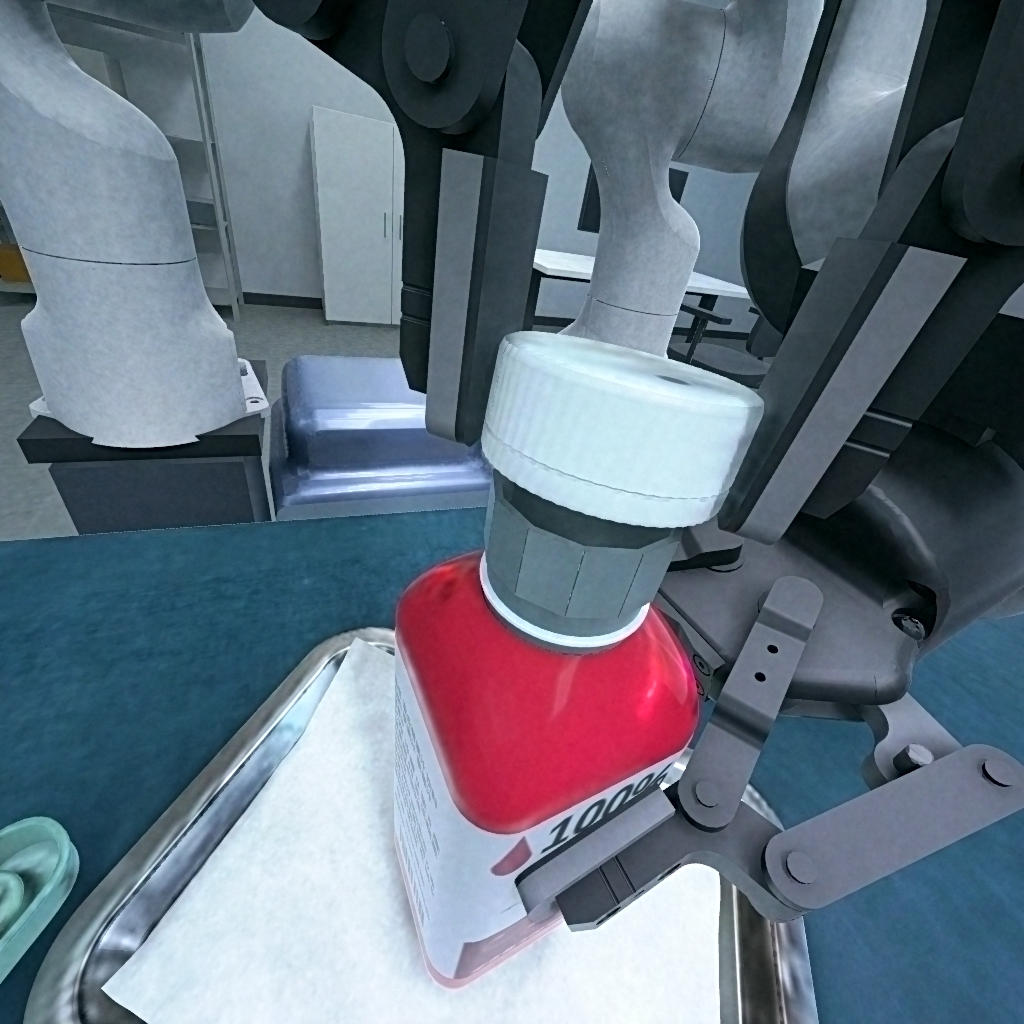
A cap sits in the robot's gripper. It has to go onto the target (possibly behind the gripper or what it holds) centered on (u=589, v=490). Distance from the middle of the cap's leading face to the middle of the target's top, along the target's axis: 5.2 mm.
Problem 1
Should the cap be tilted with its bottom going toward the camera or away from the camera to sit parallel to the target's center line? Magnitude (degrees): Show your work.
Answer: If it were straight, the cap would be seen about 64° from end-on
It's seen about 71° from end-on
Its top leans 71 - 64 = 7° away from the camera, so its bottom points toward the camera
=> Away, 7 degrees

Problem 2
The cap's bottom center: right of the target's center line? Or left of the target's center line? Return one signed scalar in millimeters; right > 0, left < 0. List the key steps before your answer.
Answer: Bottom at (598, 466), target at (589, 490)
Gap along the axis ≈ 5.2 mm
Pushed straight on, it lands at (590, 491)
Its miss has a component of 1.0 px right
Scale that way ≈ 5.68 px/mm
Offset = 1.0 / 5.68 = 0.2 mm
=> 0.2
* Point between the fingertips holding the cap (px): (607, 434)
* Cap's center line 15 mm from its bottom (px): (625, 379)
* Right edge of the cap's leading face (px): (718, 501)
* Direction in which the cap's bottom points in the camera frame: [-0.20, 0.87, 0.45]
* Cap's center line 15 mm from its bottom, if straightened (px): (623, 381)
